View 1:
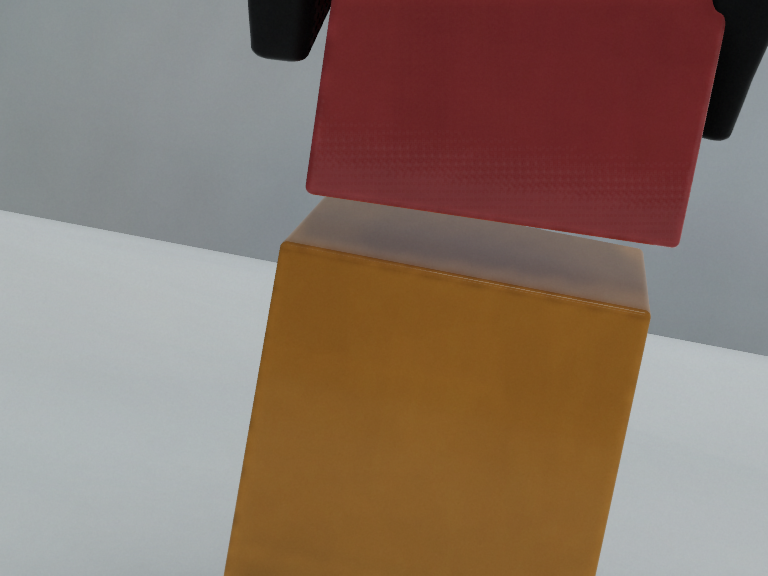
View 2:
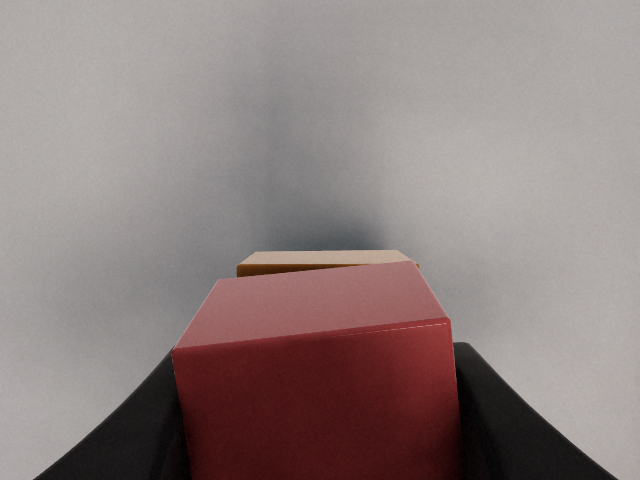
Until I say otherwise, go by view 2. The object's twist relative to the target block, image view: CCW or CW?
CCW

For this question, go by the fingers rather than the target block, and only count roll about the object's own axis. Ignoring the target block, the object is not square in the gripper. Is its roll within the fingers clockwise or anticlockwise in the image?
Anticlockwise

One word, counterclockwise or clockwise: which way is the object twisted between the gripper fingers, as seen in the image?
counterclockwise

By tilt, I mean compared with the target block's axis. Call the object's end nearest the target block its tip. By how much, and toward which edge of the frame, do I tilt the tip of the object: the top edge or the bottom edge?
7° toward the bottom edge

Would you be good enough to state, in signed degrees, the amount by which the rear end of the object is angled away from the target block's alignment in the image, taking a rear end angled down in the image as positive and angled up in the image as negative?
+7°
